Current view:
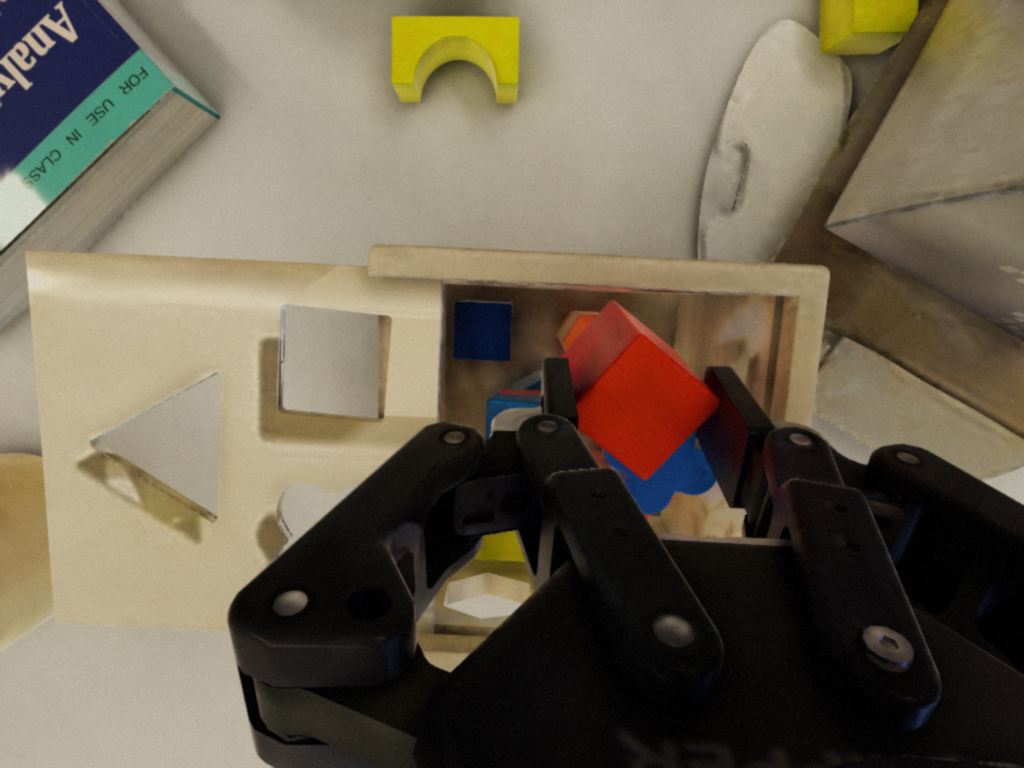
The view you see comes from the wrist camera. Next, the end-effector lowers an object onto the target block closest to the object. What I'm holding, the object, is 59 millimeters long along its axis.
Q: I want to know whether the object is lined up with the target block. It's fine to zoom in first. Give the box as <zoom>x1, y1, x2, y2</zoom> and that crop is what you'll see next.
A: <zoom>530, 270, 690, 430</zoom>
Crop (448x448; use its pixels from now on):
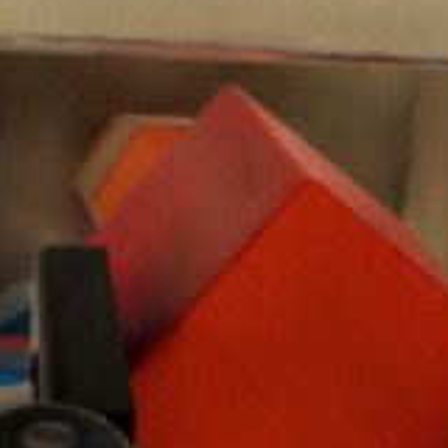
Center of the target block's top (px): (183, 204)
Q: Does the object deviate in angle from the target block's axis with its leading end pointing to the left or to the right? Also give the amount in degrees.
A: 1 deg right
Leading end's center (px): (237, 240)
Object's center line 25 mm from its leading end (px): (268, 294)
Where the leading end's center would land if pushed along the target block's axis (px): (182, 204)
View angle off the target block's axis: 9 deg
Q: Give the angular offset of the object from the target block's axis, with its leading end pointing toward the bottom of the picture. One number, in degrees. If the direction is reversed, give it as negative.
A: -7
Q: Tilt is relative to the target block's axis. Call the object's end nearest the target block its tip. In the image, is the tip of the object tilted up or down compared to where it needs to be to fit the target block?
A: up
